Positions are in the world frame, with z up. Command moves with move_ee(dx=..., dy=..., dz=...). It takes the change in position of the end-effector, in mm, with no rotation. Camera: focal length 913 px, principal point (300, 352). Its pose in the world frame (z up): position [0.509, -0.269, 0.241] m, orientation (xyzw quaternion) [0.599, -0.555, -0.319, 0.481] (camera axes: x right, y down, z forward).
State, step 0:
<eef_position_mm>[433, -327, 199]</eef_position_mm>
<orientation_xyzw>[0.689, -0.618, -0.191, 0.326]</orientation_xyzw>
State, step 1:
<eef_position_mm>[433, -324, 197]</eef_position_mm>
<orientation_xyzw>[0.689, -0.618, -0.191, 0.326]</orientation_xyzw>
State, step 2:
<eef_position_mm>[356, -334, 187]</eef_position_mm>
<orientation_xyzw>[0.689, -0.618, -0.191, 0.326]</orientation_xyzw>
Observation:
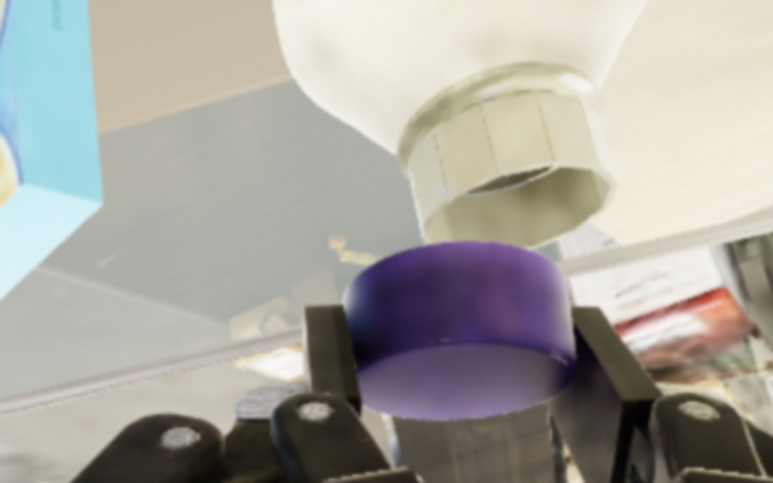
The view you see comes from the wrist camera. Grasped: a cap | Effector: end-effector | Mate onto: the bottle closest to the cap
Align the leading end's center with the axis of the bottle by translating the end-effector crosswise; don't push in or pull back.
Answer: move_ee(dx=5, dy=-14, dz=0)

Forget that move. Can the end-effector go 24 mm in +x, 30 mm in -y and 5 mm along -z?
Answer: move_ee(dx=24, dy=-30, dz=-5)

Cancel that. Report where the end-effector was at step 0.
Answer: [433, -327, 199]
